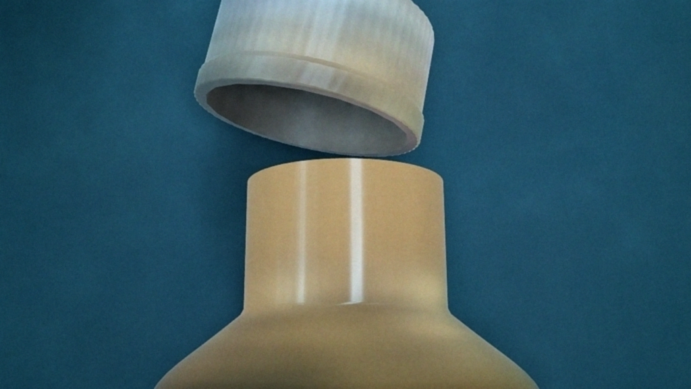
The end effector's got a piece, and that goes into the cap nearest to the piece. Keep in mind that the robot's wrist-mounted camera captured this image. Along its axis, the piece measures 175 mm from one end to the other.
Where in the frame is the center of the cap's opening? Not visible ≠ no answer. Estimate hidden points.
(307, 122)
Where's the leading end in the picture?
(345, 185)
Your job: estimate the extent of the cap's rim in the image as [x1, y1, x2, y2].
[206, 83, 407, 154]
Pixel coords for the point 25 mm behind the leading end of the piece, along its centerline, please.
(345, 330)
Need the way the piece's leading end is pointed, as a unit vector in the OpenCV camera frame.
[0.00, -0.97, 0.23]
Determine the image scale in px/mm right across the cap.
5.5
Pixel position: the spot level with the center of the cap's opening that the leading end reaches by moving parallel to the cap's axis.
(356, 129)
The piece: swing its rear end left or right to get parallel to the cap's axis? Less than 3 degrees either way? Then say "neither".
left
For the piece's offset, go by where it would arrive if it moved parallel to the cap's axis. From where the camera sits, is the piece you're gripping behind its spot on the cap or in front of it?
In front
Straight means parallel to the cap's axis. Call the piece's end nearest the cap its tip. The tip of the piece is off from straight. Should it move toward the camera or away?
toward
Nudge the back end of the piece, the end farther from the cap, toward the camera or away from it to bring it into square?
Away from it
